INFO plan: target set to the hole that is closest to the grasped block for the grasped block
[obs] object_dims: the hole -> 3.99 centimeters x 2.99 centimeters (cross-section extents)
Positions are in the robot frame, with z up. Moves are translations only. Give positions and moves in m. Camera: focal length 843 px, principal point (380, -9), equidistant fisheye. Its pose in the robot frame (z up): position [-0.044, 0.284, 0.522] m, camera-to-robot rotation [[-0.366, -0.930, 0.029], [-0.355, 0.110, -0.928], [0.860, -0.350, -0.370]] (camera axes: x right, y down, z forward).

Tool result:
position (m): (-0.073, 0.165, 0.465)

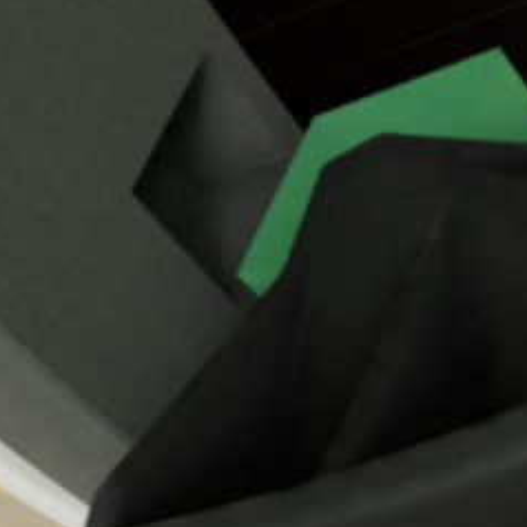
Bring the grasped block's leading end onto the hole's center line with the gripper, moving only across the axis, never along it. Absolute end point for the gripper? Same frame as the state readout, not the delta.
(-0.057, 0.162, 0.465)
